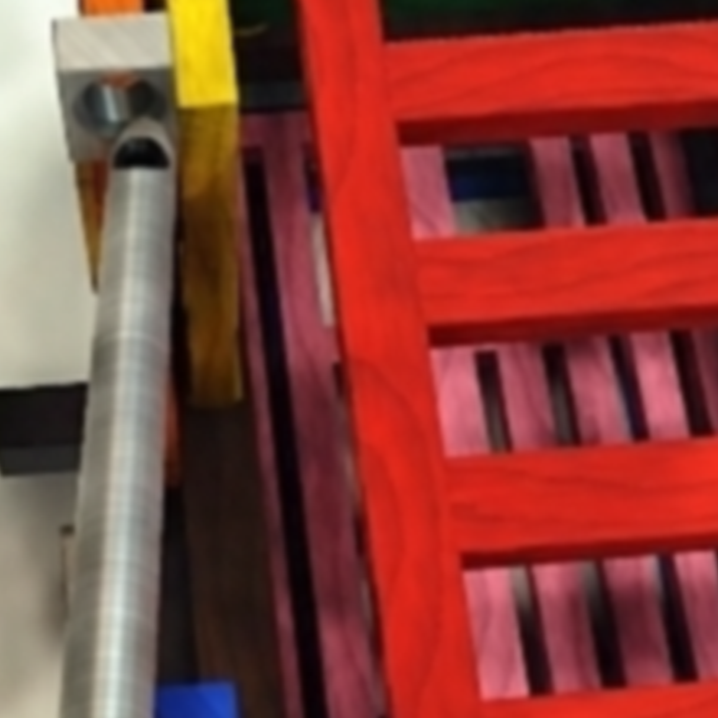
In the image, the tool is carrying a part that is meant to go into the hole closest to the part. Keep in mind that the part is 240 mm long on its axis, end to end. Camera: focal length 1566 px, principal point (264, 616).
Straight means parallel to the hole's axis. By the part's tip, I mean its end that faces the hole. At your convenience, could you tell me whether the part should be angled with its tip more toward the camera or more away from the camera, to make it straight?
Toward
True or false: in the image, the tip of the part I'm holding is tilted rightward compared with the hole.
True
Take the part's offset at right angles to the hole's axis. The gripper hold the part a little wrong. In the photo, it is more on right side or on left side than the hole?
Right side
